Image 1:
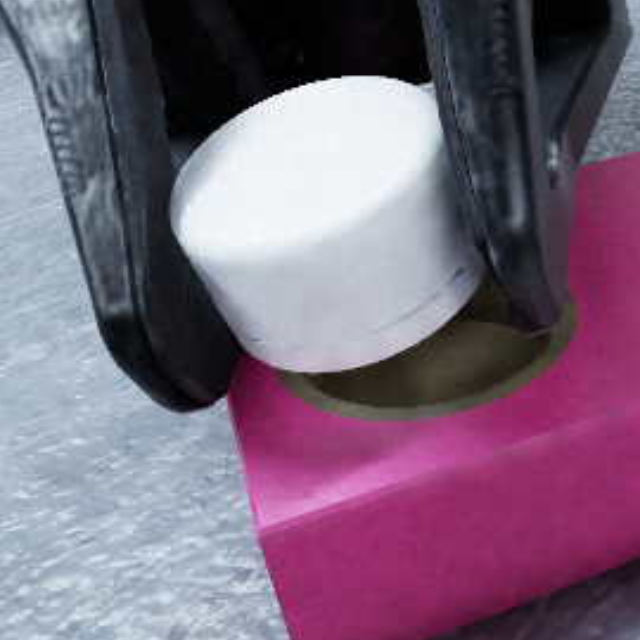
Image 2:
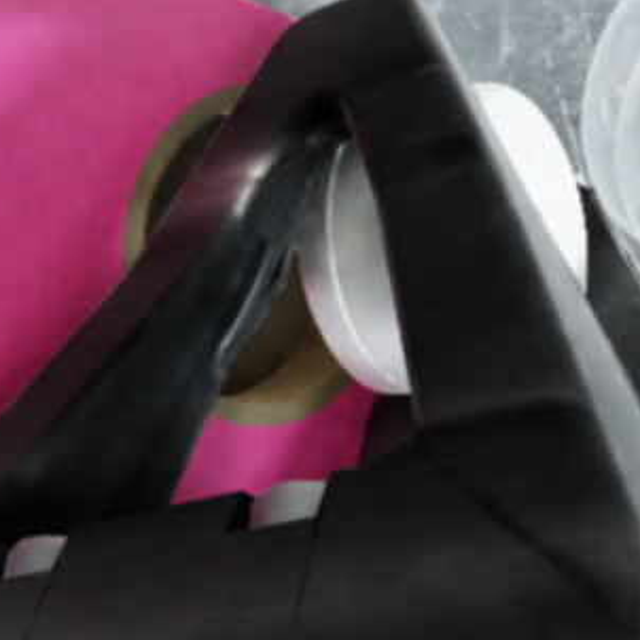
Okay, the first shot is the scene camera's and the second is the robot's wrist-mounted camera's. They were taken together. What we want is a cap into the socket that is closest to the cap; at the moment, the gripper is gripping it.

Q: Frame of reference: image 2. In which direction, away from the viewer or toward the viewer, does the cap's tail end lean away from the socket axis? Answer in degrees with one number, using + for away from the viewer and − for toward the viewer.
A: 14
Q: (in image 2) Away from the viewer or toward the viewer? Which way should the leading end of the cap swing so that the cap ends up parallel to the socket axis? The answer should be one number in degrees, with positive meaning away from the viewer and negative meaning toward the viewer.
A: 14
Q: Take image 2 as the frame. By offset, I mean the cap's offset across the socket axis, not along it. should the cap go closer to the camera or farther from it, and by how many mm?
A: closer to the camera, 6.7 mm
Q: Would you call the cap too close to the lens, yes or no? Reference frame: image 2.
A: No
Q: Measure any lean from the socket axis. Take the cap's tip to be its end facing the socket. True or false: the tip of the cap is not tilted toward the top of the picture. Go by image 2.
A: True
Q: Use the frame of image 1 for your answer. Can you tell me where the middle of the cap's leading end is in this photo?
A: (361, 270)
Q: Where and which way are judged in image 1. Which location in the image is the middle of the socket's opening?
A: (426, 324)
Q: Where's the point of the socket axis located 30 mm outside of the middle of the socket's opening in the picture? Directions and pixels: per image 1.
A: (384, 84)
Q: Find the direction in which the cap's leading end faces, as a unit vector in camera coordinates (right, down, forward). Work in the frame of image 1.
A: [0.20, 0.70, 0.68]
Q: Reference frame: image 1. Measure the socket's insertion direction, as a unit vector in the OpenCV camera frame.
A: [0.07, 0.85, 0.52]
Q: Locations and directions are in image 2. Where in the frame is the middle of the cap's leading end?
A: (383, 248)
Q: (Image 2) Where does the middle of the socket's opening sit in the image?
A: (269, 254)
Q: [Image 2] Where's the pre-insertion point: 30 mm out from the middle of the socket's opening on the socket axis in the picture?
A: (476, 249)
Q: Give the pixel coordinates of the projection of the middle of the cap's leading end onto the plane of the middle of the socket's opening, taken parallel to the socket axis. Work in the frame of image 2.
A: (318, 250)
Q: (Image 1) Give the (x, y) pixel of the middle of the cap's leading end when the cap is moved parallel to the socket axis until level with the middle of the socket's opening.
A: (377, 347)
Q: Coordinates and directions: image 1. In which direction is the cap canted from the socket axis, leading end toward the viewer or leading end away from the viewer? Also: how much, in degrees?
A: Away, 11°
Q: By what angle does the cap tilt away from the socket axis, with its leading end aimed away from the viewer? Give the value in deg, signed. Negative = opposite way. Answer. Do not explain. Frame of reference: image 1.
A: 11
